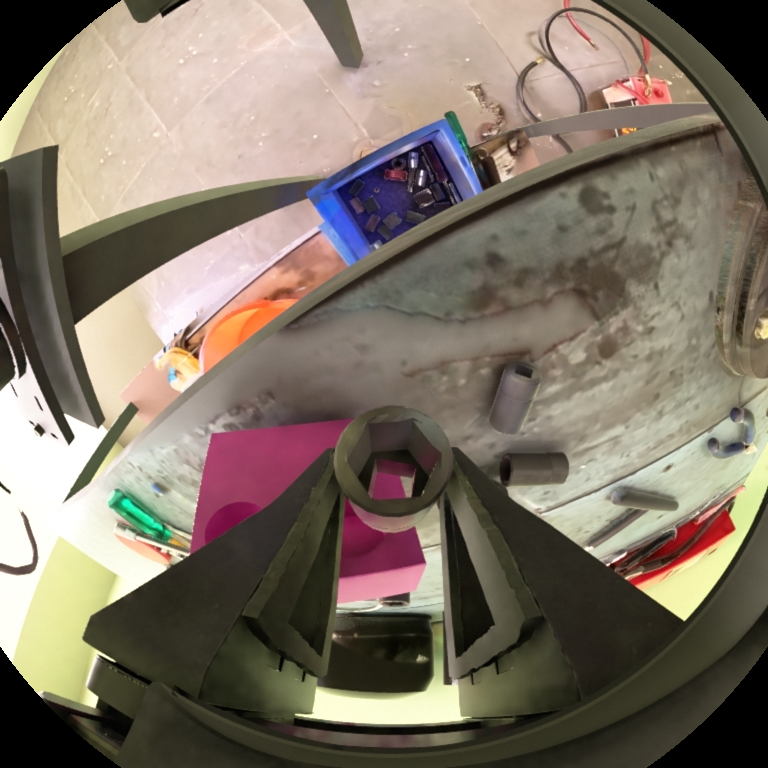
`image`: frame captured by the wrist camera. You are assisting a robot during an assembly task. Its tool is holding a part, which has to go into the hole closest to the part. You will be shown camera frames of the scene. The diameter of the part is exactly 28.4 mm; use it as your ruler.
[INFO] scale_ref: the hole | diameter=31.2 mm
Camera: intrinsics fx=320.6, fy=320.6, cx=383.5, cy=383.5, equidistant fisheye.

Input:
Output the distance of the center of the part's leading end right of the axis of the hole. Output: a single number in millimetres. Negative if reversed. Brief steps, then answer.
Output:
Leading end at (391,492), hole at (349,522)
Gap along the axis ≈ 25.3 mm
Pushed straight in, it lands at (389,525)
Its miss has a component of 40.0 px right
Scale that way ≈ 2.46 px/mm
Offset = 40.0 / 2.46 = 16.3 mm
So: 16.3
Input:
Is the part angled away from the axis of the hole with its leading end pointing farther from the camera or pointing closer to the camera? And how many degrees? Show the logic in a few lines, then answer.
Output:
Leading end at (391,492)
30 mm back along its center line: (393,467)
If it were straight, that would be at (395,433)
The difference has a component of 29.3 px closer to the camera
At about 2.84 px/mm, that's 29.3 / 2.84 = 10.3 mm
Its rear end leans asin(10.3 / 30) = 20° that way, so its leading end points farther from the camera
So: 20° farther
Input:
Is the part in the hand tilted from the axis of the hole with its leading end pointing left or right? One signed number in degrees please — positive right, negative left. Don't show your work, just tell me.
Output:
3
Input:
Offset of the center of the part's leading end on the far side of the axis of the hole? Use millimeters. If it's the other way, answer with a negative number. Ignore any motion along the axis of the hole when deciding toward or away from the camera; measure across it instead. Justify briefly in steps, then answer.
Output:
Leading end at (391,492), hole at (349,522)
Gap along the axis ≈ 25.3 mm
Pushed straight in, it lands at (389,525)
Its miss has a component of 3.7 px closer to the camera
Scale that way ≈ 2.12 px/mm
Offset = 3.7 / 2.12 = 1.7 mm
So: -1.7
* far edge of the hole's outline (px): (349,491)
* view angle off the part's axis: 13°
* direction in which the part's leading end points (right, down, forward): [0.01, 0.53, 0.85]
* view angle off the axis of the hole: 28°
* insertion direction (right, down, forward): [-0.02, 0.79, 0.61]
